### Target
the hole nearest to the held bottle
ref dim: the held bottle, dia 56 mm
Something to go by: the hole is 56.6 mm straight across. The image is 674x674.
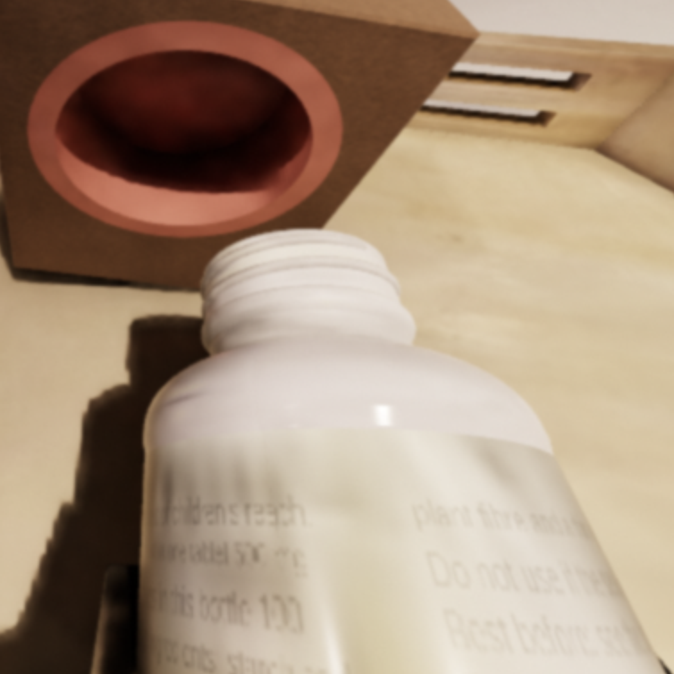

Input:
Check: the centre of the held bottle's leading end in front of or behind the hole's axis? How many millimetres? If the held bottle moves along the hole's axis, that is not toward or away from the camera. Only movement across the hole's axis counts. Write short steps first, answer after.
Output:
Leading end at (290, 274), hole at (180, 155)
Gap along the axis ≈ 22.1 mm
Pushed straight in, it lands at (273, 186)
Its miss has a component of 38.3 px away from the viewer
Scale that way ≈ 2.76 px/mm
Offset = 38.3 / 2.76 = 13.9 mm
Final answer: 13.9 mm behind
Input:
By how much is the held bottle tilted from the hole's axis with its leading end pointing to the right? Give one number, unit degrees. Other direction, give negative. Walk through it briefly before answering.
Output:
Leading end at (290, 274)
30 mm back along its center line: (330, 466)
If it were straight, that would be at (329, 466)
The difference has a component of 0.5 px to the right
At about 7.04 px/mm, that's 0.5 / 7.04 = 0.1 mm
Its rear end leans asin(0.1 / 30) = 0° that way
Final answer: 0
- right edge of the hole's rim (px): (312, 143)
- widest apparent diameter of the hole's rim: 258 px
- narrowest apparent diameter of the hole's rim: 174 px
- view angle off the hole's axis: 48°
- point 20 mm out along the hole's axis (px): (181, 234)
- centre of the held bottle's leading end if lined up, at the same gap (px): (181, 244)
